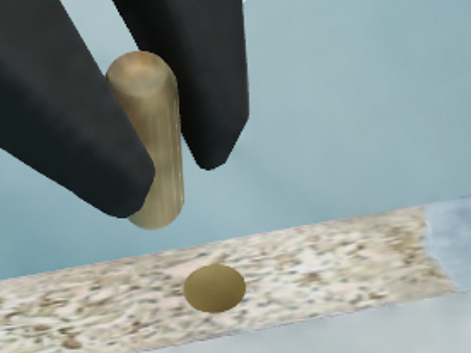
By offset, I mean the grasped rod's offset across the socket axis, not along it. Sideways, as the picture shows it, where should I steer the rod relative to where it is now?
Further right
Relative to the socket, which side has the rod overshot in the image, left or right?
Left
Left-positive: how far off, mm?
7 mm
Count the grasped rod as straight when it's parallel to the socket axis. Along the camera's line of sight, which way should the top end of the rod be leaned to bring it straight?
Away from the camera
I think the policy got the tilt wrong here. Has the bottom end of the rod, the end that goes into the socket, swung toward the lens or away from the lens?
away
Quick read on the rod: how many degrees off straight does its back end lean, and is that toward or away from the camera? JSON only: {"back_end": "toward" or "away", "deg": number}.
{"back_end": "toward", "deg": 10}
